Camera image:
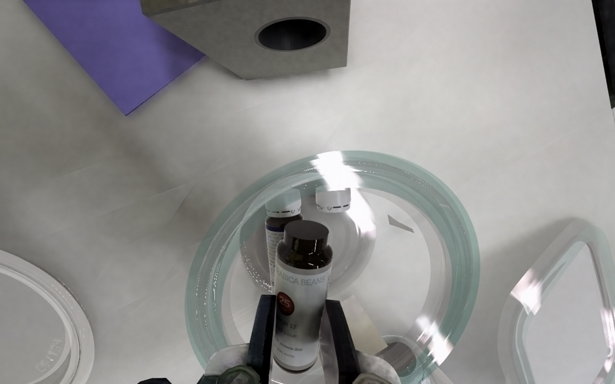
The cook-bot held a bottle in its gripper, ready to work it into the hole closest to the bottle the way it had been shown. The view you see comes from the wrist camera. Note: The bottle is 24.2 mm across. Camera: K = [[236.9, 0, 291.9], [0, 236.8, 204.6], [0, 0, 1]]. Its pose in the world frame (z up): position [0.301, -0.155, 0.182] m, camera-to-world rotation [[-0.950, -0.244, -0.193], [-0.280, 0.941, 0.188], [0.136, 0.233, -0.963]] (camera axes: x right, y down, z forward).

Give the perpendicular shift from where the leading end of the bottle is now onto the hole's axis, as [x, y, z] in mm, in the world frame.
[-0.3, -0.1, -7.5]

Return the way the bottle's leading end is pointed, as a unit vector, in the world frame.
[0.23, -0.96, 0.12]

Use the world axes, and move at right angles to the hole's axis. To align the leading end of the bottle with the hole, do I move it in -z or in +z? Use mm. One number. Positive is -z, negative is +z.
+7.5

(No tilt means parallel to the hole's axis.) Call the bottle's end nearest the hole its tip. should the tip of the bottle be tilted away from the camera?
yes

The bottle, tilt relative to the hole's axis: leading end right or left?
Right

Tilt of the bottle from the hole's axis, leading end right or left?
Right

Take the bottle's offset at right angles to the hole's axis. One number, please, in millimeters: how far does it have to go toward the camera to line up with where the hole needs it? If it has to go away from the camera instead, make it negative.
-7.5 mm

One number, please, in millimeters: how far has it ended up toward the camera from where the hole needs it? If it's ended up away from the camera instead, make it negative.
+7.5 mm

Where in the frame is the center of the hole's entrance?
(292, 36)

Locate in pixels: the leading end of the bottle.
(306, 229)

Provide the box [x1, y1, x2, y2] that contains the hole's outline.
[258, 19, 326, 50]

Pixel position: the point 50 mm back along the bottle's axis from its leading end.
(297, 322)

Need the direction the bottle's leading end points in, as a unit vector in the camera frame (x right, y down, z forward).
[0.07, -0.94, -0.35]

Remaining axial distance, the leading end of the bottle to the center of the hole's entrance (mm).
72.0 mm

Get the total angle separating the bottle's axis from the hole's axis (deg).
10°
